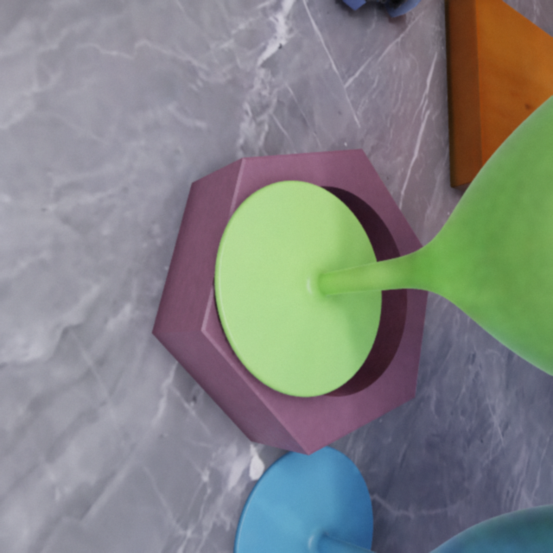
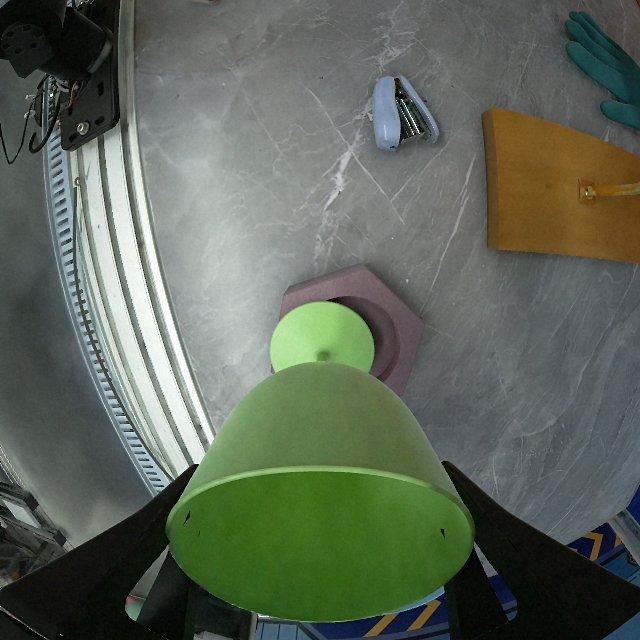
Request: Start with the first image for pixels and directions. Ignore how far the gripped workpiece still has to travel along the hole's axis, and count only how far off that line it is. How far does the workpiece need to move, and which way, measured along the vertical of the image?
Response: 2 mm toward the bottom
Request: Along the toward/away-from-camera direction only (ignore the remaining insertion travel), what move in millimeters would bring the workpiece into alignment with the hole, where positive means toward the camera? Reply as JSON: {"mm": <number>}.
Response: {"mm": -18}
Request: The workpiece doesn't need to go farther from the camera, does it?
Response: Yes, it does.
